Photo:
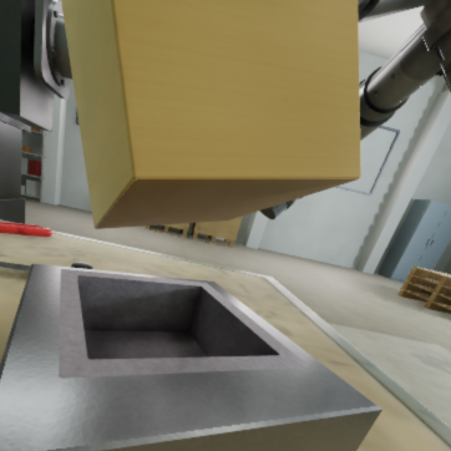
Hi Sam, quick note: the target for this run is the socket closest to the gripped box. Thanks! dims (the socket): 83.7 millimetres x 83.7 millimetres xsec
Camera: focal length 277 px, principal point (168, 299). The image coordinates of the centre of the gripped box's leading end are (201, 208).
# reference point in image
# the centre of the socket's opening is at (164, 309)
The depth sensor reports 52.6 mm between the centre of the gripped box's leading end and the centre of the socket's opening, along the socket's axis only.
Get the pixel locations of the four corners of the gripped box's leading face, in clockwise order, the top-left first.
(133, 179), (362, 178), (228, 220), (94, 229)

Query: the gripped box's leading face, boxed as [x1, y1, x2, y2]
[94, 178, 362, 229]

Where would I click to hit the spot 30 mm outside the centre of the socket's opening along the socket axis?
(177, 253)

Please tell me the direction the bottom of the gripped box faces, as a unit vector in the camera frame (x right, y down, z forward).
[0.11, 0.98, 0.13]

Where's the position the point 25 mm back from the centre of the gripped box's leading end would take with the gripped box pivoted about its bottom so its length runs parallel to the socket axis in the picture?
(218, 142)

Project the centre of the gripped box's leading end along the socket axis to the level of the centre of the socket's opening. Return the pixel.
(174, 319)

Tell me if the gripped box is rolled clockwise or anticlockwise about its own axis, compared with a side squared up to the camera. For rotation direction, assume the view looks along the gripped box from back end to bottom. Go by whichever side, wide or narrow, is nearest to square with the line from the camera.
Anticlockwise

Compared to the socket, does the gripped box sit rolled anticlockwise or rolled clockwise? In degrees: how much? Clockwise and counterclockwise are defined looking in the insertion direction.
1° anticlockwise

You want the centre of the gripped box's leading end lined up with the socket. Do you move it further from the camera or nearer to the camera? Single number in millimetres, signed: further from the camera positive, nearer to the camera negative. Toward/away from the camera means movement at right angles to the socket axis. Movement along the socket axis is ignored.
9

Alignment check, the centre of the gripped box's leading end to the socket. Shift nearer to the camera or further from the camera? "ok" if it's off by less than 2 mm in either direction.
Further

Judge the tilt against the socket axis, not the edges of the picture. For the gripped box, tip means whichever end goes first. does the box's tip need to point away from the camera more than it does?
yes

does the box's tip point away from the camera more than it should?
no

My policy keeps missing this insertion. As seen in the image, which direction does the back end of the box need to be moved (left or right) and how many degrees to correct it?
Right, 20 degrees

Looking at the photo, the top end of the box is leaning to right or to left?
left
